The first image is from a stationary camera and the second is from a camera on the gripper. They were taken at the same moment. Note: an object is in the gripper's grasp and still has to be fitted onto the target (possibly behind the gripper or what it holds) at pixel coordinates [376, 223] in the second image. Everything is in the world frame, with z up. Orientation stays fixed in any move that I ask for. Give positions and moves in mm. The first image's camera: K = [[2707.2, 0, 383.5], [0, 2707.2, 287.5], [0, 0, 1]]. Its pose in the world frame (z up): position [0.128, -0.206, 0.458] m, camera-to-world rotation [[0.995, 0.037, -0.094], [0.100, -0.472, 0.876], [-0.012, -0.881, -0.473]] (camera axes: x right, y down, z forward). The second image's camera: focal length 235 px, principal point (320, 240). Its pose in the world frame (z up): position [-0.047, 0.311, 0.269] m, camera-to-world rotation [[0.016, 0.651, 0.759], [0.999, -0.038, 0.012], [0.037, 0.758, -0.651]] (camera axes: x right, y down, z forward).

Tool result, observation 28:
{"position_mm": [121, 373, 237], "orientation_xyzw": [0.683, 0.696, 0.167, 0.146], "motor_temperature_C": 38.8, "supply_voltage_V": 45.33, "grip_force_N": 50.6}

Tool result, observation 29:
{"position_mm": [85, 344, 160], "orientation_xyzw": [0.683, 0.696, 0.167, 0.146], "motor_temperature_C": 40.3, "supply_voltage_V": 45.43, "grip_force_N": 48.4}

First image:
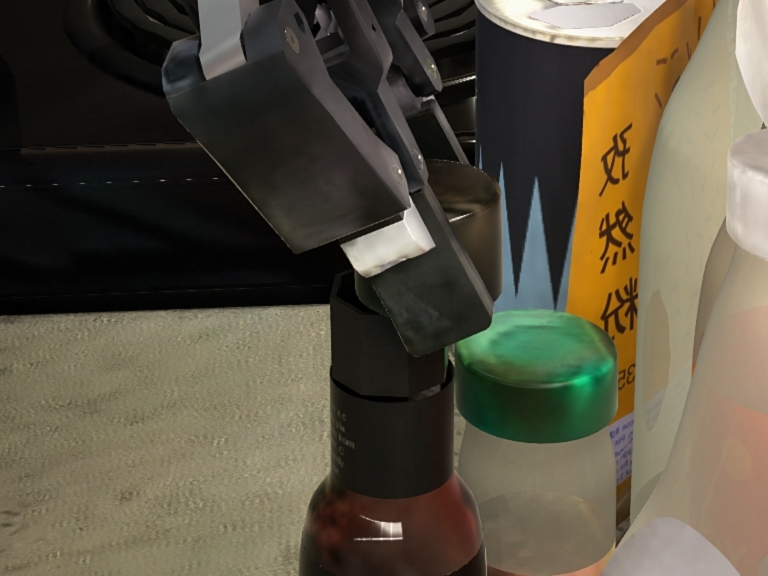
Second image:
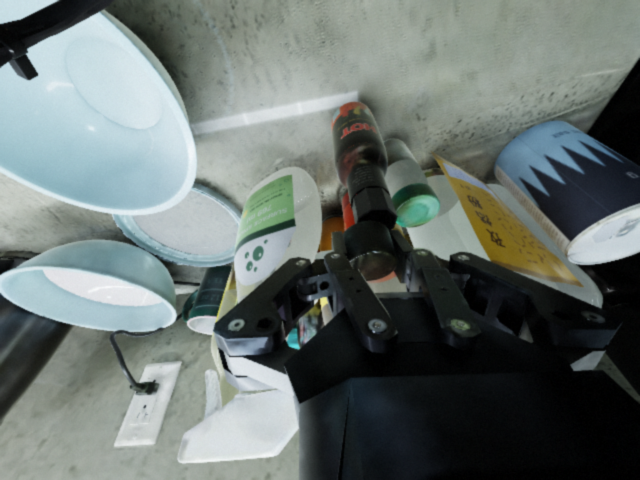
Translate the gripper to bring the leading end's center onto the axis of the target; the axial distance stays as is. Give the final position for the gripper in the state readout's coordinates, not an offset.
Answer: [75, 351, 160]
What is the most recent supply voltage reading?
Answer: 45.43 V
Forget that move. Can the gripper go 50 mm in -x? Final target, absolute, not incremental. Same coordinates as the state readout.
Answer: [35, 344, 160]
